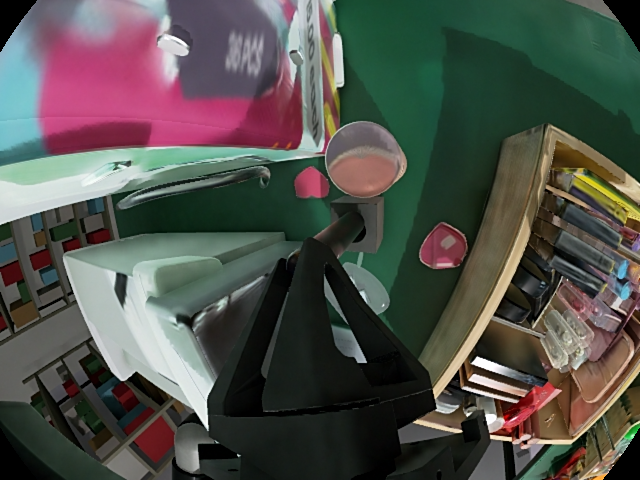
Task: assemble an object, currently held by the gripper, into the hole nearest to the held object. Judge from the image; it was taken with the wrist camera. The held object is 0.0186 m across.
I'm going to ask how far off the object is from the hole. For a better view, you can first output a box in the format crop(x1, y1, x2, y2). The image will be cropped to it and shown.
crop(300, 160, 400, 260)
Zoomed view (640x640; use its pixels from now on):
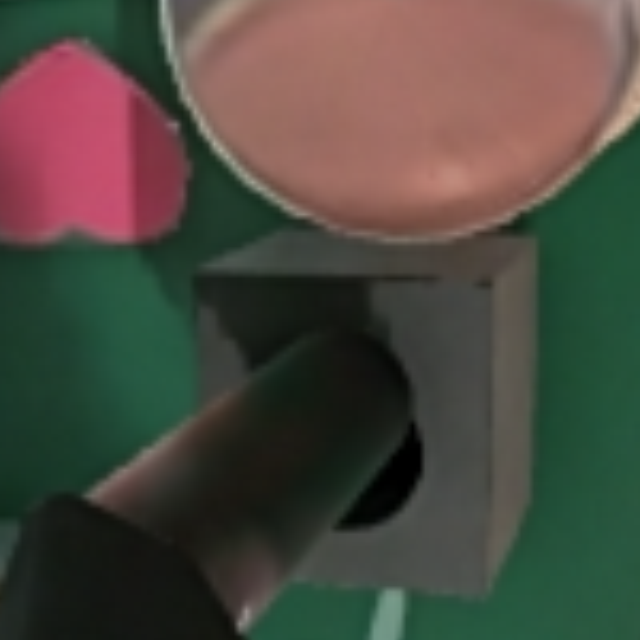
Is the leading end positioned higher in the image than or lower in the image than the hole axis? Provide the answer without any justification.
higher
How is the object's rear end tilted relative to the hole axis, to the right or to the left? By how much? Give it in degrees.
0 degrees
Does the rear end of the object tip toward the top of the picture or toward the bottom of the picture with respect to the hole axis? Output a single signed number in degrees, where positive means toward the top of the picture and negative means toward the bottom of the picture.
0
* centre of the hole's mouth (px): [344, 453]
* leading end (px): [343, 398]
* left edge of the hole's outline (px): [267, 445]
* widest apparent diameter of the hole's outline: 160 px
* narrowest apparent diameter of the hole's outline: 149 px
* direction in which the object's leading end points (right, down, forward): [0.35, -0.28, 0.89]
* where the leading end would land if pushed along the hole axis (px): [345, 396]
